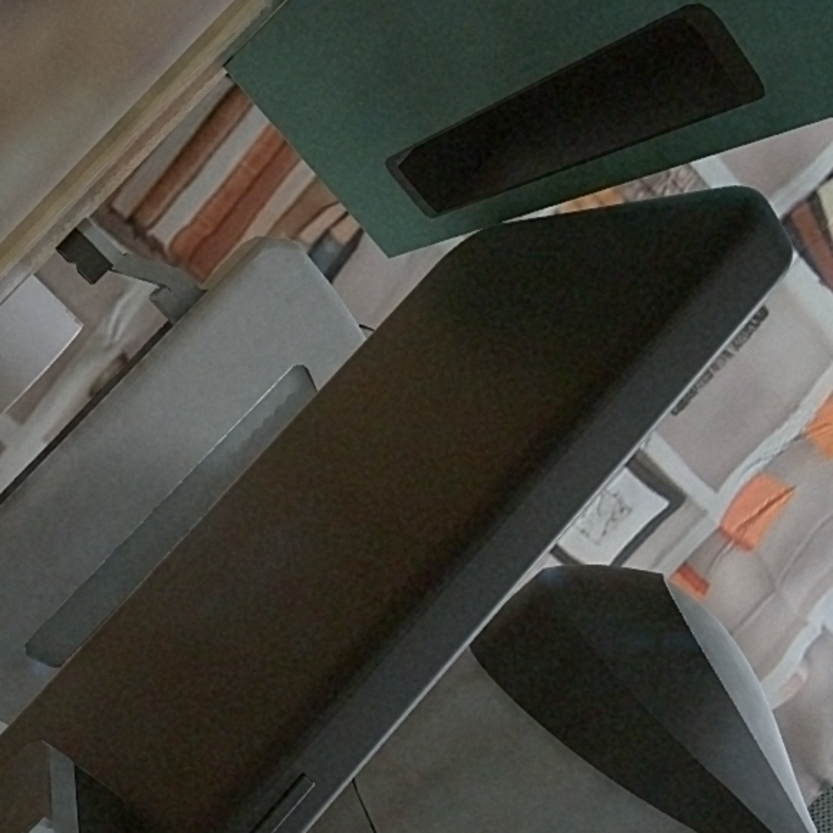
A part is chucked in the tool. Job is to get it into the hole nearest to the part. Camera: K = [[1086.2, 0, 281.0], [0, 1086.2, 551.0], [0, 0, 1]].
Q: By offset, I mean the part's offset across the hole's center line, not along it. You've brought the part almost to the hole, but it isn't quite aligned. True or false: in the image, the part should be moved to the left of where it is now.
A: True
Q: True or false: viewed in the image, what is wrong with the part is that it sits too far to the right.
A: True
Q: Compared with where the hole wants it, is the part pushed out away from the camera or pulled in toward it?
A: Pushed out
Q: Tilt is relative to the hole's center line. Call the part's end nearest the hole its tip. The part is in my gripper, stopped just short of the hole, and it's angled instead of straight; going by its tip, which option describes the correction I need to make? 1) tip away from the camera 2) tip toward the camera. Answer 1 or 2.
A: 1
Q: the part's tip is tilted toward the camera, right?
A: yes
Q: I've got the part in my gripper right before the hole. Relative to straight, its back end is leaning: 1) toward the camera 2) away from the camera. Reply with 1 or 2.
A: 2
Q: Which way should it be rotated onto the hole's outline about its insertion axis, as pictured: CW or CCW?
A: CCW
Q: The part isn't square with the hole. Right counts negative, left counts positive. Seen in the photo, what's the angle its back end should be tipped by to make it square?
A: -2°
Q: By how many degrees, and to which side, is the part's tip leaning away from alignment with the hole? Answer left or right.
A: 2 degrees, right
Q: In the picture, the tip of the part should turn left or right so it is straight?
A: left
